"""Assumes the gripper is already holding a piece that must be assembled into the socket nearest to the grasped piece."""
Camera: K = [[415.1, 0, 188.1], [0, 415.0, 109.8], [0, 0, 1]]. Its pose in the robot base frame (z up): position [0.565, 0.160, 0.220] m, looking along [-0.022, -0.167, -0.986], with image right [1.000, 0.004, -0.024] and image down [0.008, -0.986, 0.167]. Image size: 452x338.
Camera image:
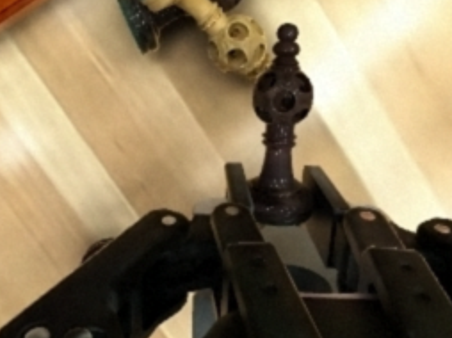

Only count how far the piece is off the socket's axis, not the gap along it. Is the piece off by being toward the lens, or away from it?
Away from the lens, 6.3 mm.
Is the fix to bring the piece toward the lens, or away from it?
Toward the lens, 6.3 mm.
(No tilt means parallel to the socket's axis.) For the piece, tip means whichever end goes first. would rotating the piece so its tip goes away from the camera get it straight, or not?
no
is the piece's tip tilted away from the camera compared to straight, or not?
yes
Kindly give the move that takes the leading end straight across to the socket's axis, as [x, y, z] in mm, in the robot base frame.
[5.6, 0.0, 7.7]
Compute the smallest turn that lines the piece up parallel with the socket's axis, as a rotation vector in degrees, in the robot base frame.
[-3, 0, 0]
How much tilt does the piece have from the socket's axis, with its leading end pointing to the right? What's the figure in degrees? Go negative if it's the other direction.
-0.9
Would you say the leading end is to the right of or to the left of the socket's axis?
Left
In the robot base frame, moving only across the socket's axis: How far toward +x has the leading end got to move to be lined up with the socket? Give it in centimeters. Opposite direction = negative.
0.56
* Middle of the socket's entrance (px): (290, 285)
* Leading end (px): (274, 209)
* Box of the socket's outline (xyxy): [250, 264, 332, 310]
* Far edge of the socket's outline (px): (290, 264)
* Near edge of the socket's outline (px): (290, 310)
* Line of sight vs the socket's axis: 58.5°
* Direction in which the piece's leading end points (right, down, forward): [-0.01, 0.98, 0.21]
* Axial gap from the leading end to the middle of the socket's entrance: 2.65 cm
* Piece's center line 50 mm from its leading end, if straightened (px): (279, 77)
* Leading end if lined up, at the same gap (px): (293, 218)
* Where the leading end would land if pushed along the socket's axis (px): (271, 273)
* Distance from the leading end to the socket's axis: 0.95 cm
